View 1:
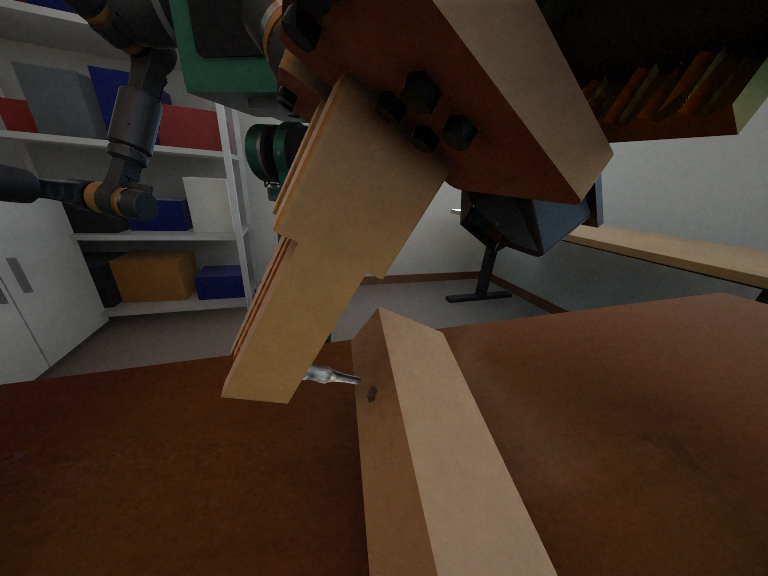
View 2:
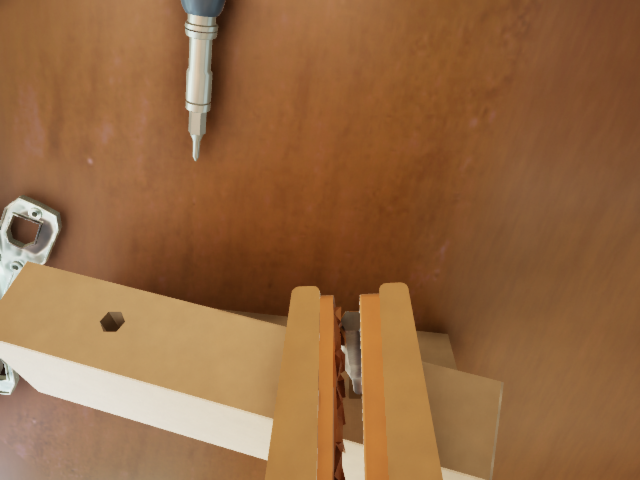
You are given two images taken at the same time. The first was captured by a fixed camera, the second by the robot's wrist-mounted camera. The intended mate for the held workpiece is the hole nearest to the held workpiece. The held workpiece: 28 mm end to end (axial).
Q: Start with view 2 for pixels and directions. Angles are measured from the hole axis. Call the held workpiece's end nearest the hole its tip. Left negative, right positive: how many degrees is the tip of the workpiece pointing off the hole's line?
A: 4°
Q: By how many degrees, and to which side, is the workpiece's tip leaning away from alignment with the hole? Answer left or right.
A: 4 degrees, right
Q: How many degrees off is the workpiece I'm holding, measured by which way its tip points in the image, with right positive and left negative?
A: 4°
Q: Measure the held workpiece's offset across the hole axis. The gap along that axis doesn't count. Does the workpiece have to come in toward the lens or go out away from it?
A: out
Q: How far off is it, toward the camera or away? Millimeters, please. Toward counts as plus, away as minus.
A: +3 mm
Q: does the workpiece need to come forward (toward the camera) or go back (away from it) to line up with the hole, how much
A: back, 3 mm
